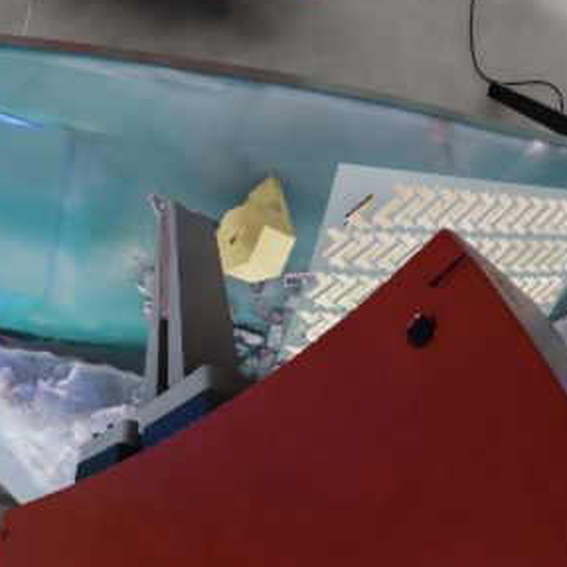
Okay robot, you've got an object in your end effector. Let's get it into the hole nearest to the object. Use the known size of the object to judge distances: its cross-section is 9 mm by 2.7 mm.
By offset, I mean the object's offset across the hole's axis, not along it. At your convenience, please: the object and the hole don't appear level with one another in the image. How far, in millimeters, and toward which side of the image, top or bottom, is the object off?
Toward the bottom, 2.1 mm
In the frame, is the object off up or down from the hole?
down
